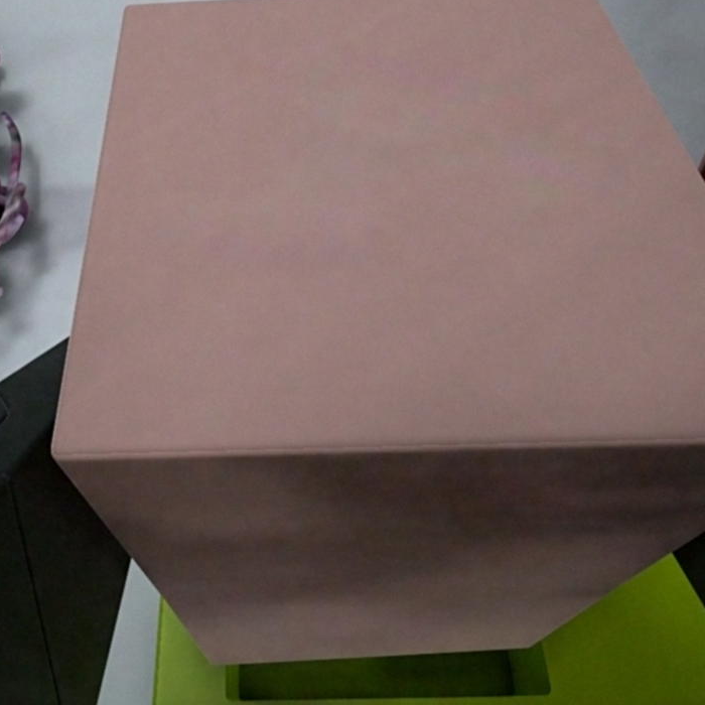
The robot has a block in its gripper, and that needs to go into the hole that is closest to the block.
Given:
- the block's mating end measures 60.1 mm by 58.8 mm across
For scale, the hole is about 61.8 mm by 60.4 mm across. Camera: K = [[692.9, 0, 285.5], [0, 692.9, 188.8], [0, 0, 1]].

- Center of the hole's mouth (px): (371, 524)
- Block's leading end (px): (351, 494)
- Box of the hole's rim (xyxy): [222, 382, 552, 704]
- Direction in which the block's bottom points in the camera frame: [0.03, 0.66, 0.75]
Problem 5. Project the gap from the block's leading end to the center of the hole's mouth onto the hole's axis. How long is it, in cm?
Hard to tell from nearly end-on: probably 0.00 to 1.30 cm. A side view would settle it.
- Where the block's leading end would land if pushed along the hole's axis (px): (350, 499)
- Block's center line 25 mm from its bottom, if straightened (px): (357, 460)
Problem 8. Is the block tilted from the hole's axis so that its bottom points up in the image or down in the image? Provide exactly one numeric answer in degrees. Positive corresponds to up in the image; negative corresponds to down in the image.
-5
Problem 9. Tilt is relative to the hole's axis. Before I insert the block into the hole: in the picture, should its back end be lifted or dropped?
Dropped
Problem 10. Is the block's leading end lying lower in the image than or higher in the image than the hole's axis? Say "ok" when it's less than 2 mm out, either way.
Higher
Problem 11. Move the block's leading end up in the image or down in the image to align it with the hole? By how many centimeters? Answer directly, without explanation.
0.50 cm down
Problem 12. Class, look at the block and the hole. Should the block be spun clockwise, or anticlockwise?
clockwise
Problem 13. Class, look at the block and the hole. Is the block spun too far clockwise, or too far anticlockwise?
anticlockwise
